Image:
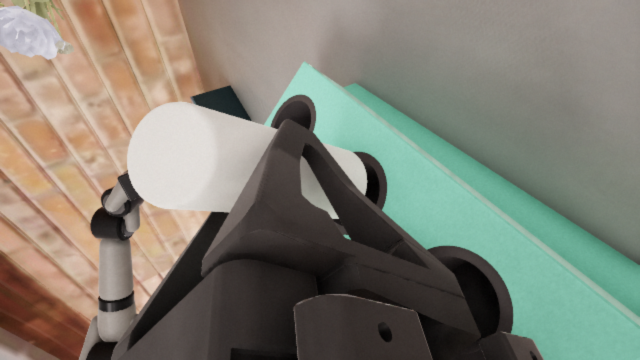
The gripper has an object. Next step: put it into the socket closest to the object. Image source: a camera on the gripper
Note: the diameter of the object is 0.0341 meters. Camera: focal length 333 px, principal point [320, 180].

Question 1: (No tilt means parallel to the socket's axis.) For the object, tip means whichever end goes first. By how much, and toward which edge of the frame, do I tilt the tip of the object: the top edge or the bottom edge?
6° toward the bottom edge
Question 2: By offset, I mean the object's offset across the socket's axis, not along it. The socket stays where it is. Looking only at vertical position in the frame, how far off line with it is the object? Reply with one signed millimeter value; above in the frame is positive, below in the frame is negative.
+2 mm
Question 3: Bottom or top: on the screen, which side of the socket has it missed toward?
top
